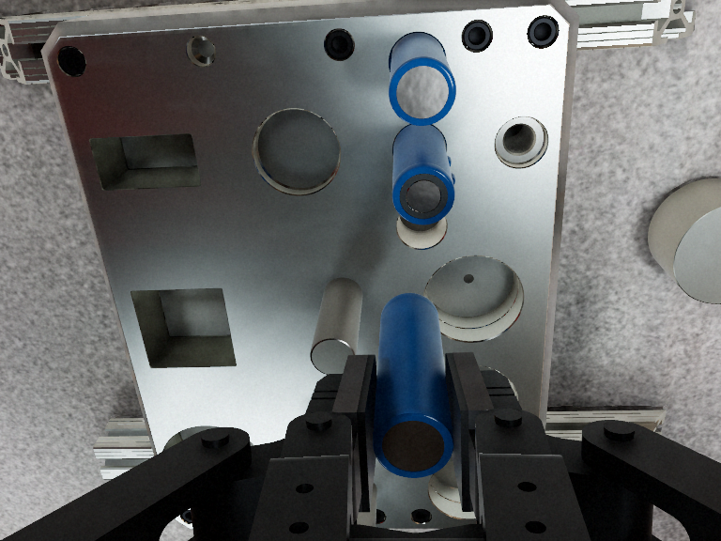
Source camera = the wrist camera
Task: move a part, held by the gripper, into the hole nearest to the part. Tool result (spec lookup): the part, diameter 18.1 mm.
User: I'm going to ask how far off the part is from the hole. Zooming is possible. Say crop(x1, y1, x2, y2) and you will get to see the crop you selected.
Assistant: crop(230, 121, 650, 541)
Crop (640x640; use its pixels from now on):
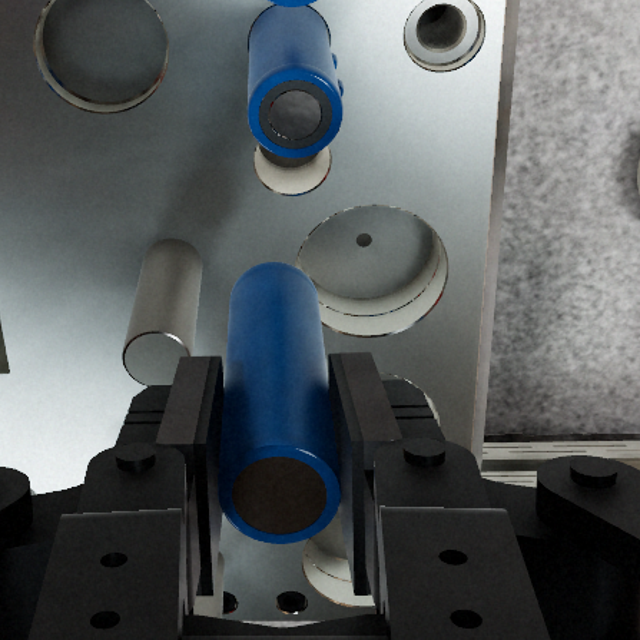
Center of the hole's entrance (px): (292, 160)
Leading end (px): (273, 300)
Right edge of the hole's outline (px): (330, 158)
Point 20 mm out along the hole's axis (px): (295, 194)
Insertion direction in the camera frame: [0.05, -0.45, 0.89]
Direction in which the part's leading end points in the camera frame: [0.06, -0.38, 0.92]
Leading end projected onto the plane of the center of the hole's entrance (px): (270, 198)
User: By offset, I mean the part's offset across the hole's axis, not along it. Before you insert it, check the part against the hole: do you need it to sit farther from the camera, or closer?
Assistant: Closer
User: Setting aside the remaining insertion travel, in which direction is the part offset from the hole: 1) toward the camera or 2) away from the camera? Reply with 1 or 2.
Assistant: 2
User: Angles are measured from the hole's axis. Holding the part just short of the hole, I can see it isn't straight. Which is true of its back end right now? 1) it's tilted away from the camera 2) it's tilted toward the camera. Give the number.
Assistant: 2
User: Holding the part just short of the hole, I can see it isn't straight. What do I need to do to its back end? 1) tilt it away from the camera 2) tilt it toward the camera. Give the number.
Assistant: 1
